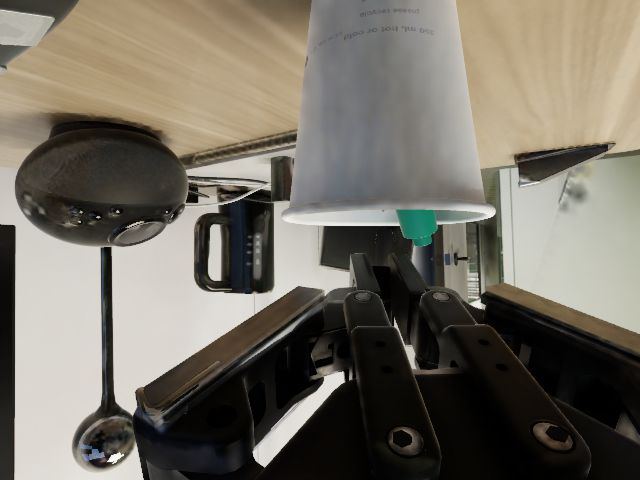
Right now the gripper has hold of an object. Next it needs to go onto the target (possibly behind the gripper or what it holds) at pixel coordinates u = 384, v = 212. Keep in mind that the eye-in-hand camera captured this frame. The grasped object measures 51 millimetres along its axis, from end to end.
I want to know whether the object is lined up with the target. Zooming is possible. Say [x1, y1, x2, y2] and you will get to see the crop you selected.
[310, 170, 430, 290]
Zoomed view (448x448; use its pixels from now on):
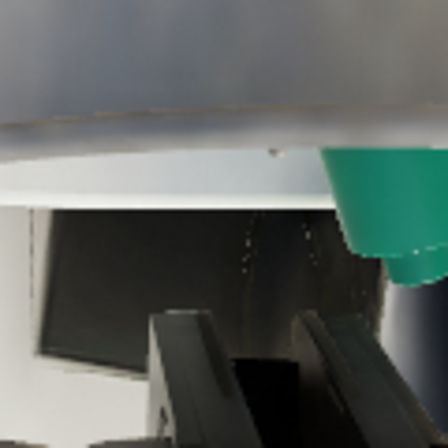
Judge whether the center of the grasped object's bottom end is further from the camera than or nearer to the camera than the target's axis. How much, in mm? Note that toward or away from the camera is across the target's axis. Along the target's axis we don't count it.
Hard to tell from this view: somewhere between 16.0 mm nearer and 4.0 mm further. I'd look again from closer, or from another side.
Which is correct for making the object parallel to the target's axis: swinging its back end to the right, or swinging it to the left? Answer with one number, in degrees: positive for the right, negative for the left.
1
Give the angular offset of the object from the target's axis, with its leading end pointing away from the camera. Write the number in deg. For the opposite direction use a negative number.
0
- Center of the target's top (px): (278, 157)
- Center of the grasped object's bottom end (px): (250, 360)
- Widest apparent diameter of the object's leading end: 110 px
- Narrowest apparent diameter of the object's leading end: 5 px
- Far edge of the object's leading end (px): (250, 358)
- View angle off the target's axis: 85°
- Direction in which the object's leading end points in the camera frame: [-0.01, -1.00, 0.03]
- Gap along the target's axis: 23.7 mm
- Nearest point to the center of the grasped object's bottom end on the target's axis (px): (283, 356)
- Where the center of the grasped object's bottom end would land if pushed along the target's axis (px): (245, 151)
